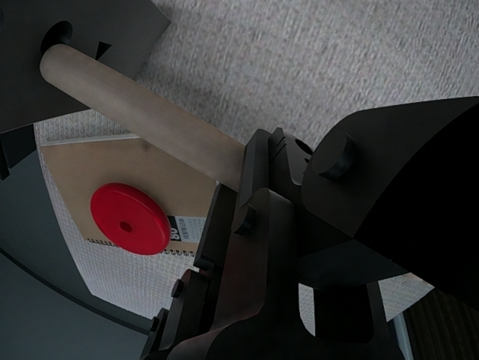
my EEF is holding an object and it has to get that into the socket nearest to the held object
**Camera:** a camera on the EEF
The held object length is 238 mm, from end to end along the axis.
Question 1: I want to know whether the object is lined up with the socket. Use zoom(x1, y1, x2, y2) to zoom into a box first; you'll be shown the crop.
zoom(0, 0, 180, 180)
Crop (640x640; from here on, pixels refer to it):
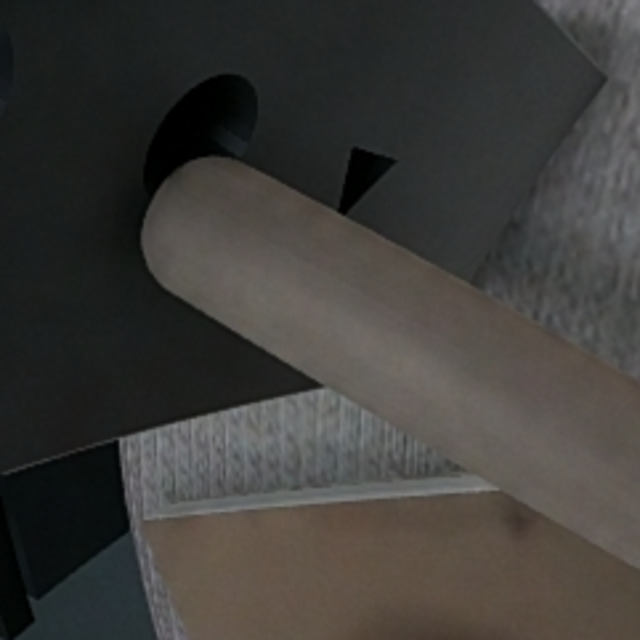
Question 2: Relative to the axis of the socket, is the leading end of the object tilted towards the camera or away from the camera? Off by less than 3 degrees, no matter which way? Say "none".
none
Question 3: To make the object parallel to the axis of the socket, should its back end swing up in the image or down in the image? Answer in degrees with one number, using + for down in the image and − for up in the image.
6
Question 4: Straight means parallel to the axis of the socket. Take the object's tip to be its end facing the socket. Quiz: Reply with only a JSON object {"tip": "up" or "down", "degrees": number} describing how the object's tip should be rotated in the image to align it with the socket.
{"tip": "up", "degrees": 6}
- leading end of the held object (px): (176, 210)
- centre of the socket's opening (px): (202, 143)
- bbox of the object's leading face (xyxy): [133, 154, 216, 264]
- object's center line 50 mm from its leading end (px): (544, 408)
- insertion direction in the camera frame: [-0.80, -0.55, -0.24]
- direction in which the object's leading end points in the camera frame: [-0.85, -0.47, -0.22]
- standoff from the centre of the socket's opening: 1.6 mm
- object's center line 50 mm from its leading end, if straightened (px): (518, 455)
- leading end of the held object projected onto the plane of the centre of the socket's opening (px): (168, 204)
